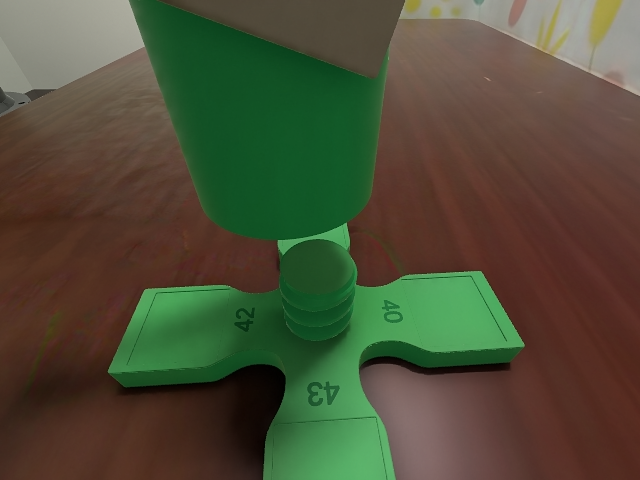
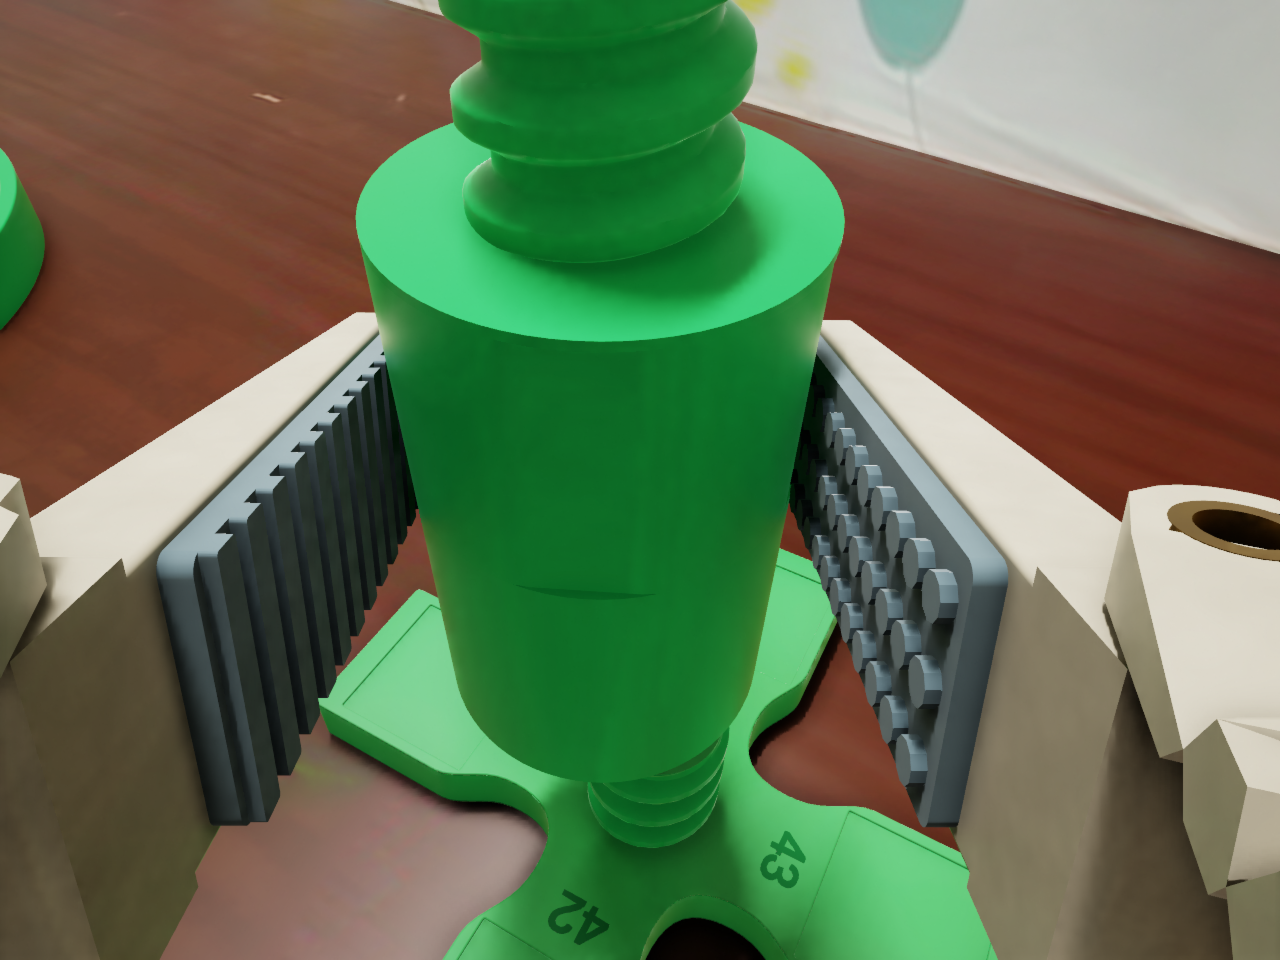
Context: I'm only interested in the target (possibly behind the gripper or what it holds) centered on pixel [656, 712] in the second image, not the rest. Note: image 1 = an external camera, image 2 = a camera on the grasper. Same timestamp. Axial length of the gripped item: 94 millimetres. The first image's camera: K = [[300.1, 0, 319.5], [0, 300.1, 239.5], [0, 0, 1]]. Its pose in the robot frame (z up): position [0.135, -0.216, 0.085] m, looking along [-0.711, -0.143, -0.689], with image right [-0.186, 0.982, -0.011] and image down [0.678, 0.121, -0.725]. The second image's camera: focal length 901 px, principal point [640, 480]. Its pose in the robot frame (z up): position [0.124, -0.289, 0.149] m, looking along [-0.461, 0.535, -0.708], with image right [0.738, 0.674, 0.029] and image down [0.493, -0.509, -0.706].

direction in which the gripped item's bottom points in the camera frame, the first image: [0.01, 0.73, 0.68]
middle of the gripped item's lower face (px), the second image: [605, 641]
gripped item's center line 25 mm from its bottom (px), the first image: [275, 70]
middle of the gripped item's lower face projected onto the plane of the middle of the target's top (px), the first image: [294, 251]
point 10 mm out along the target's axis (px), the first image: [316, 239]
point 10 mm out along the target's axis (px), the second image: [659, 678]
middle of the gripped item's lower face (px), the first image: [287, 182]
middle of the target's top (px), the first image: [317, 263]
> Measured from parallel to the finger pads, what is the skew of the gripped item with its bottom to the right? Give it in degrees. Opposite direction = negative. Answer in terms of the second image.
0
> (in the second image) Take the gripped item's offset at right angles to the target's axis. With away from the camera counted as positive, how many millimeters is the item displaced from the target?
-3.5 mm
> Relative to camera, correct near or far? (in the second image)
Far
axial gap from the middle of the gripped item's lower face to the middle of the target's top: 24.5 mm
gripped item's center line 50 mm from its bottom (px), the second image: [603, 353]
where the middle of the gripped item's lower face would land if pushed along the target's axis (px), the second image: [605, 730]
